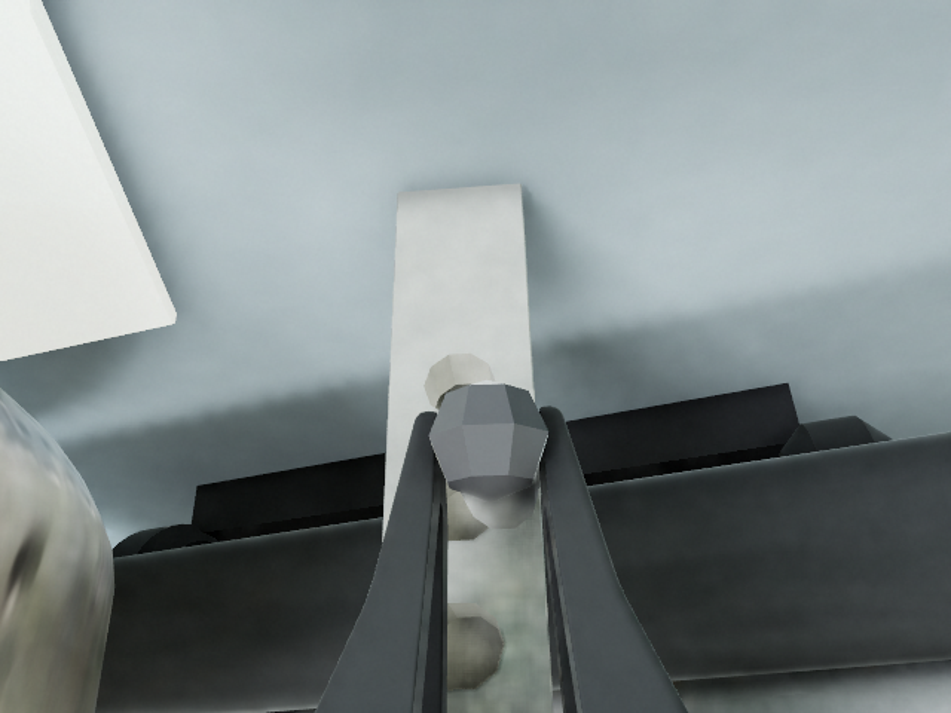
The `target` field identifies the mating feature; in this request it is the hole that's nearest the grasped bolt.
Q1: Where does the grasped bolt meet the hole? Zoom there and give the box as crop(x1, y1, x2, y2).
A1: crop(370, 340, 670, 640)
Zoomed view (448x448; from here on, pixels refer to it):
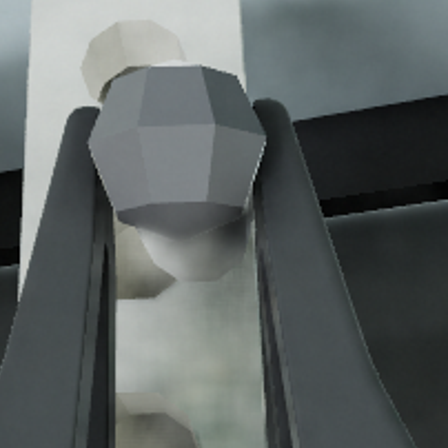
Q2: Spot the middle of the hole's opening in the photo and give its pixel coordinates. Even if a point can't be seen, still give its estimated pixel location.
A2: [135, 243]
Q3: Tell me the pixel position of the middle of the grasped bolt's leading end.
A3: [197, 229]
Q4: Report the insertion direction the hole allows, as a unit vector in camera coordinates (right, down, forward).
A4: [0.09, 0.48, 0.87]
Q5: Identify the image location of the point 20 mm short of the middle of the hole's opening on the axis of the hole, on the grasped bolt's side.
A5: [119, 197]
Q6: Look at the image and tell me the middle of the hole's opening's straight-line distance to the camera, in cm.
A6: 17.4 cm
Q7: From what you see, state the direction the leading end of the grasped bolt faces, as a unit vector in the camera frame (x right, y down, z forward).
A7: [0.07, 0.35, 0.94]
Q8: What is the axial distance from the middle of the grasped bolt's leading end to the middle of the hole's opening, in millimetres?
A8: 5.9
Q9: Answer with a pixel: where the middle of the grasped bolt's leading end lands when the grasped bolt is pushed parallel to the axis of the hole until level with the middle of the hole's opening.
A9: [199, 241]
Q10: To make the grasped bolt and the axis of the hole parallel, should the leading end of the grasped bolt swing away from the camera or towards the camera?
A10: towards
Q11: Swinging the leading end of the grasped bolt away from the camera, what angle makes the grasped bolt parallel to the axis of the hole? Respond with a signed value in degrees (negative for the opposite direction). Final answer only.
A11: -9
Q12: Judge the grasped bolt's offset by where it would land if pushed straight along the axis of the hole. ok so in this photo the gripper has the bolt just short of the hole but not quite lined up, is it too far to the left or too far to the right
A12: too far to the right
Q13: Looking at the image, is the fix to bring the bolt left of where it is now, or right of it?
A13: The fix is to bring it left.
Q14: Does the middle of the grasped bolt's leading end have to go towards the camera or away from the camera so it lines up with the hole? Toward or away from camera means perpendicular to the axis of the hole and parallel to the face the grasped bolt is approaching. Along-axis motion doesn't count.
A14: away
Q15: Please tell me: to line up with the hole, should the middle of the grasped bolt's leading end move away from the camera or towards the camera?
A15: away
